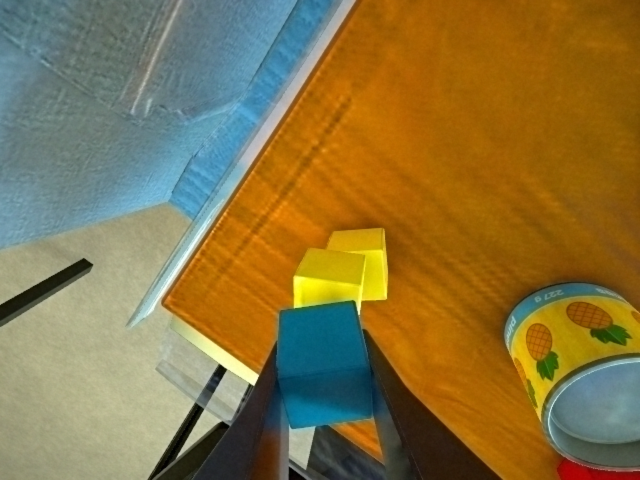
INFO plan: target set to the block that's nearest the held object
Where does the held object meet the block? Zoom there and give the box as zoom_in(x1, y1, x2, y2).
zoom_in(250, 280, 430, 460)
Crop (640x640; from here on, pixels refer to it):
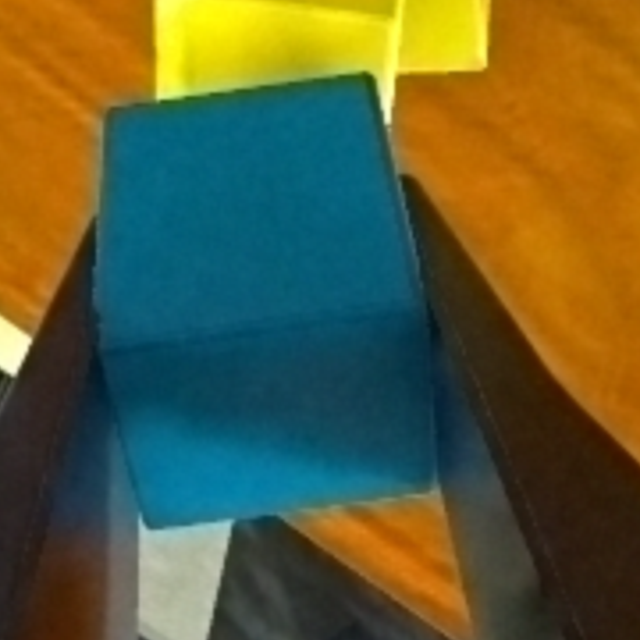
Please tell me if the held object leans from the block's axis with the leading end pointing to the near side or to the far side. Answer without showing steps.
Near side
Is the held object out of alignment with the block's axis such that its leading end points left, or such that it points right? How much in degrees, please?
Left, 16°
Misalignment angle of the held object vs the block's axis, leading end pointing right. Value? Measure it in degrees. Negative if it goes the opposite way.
-16
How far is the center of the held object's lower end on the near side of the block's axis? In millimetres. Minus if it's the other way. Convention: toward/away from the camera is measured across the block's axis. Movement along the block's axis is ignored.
+0.4
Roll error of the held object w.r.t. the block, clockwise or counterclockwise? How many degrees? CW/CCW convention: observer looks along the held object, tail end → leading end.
Counterclockwise, 8°
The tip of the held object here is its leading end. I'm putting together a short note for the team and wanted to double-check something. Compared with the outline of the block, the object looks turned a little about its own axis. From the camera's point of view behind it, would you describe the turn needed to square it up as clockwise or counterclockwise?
Clockwise
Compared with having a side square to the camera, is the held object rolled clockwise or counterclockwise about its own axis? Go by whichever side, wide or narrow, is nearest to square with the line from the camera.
Counterclockwise
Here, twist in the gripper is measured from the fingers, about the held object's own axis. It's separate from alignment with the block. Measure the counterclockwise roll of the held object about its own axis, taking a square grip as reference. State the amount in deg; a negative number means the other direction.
+1
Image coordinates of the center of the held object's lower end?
(254, 183)
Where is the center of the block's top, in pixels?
(269, 110)
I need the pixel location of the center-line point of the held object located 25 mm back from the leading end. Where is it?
(274, 386)
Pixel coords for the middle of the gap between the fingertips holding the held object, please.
(247, 211)
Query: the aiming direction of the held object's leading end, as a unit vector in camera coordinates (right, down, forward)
[-0.07, -0.53, 0.84]
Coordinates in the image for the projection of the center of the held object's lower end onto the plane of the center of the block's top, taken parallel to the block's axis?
(275, 109)
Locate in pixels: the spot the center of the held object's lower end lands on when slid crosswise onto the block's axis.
(248, 183)
